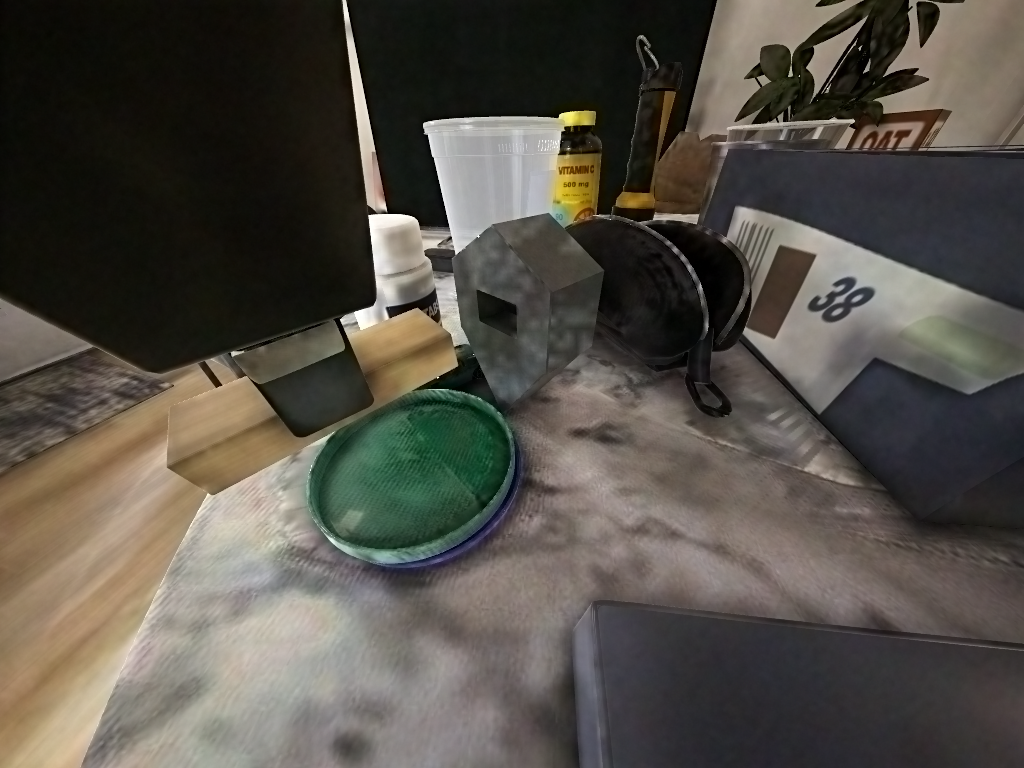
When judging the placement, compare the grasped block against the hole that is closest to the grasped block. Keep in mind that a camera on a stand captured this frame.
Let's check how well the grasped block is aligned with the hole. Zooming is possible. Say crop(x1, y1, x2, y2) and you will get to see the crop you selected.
crop(190, 80, 710, 600)
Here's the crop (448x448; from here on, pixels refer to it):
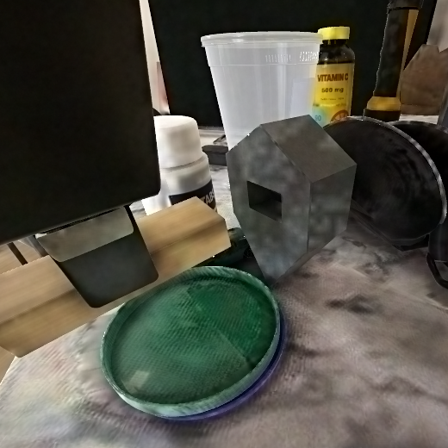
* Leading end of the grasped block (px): [213, 220]
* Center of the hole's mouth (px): [263, 201]
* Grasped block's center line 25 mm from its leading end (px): [158, 245]
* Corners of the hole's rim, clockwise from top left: [246, 180], [281, 194], [281, 223], [249, 207]
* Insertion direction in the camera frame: [0.72, -0.44, 0.53]
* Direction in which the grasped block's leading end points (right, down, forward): [0.77, -0.47, 0.43]
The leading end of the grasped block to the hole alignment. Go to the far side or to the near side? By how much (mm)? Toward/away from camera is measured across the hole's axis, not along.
6.3 mm to the far side
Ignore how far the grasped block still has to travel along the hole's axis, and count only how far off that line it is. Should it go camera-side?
No.
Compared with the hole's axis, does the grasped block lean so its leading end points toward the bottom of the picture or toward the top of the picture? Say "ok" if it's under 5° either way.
ok
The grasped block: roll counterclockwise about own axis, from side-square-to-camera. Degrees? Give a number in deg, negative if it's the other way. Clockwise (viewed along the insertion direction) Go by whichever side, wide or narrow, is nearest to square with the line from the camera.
-34
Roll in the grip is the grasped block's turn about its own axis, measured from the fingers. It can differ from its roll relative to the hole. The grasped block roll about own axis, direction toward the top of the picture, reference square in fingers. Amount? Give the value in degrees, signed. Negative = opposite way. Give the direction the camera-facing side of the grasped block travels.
5
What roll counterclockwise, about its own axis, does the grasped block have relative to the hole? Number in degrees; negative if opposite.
-3
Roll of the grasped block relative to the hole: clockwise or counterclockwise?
Clockwise
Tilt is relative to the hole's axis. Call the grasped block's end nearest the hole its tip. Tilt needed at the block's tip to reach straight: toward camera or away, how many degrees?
Away, 6°
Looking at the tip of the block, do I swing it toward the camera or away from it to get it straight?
Away
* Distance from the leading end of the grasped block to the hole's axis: 6.3 mm
